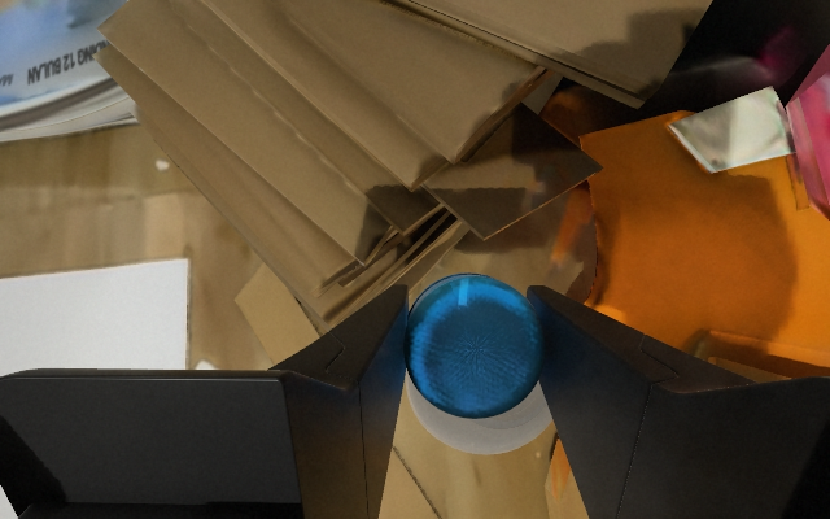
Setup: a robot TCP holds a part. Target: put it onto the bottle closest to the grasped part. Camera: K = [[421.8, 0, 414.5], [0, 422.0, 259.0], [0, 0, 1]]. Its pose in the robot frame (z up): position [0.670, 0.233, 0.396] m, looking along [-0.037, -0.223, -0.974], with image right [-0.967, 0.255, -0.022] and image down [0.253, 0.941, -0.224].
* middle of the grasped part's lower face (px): [467, 336]
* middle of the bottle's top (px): [503, 372]
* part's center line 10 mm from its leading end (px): [472, 343]
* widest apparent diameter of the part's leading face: 128 px
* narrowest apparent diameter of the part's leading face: 125 px
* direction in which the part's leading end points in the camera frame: [0.01, 0.02, 1.00]
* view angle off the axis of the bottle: 10 degrees

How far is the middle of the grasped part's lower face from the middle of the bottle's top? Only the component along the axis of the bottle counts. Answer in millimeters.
Hard to tell from nearly end-on: about 5 to 18 mm. A look from the side would help.
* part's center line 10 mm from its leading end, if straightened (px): [471, 334]
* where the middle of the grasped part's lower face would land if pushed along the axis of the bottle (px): [462, 338]

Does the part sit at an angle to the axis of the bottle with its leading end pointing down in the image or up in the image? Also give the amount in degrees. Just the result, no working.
up, 12 degrees

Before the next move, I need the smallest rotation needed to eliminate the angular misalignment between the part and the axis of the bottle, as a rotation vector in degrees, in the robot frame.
[12, -2, 0]

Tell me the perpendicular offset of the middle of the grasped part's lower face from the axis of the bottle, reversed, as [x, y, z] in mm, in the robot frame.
[-8.5, 11.9, 0.0]

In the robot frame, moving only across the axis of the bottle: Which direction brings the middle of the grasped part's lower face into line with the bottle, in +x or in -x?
-x

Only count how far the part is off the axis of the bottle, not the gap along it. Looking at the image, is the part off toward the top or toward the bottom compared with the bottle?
It's off toward the top of the image.

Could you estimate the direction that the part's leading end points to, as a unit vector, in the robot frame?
[-0.04, -0.21, -0.98]
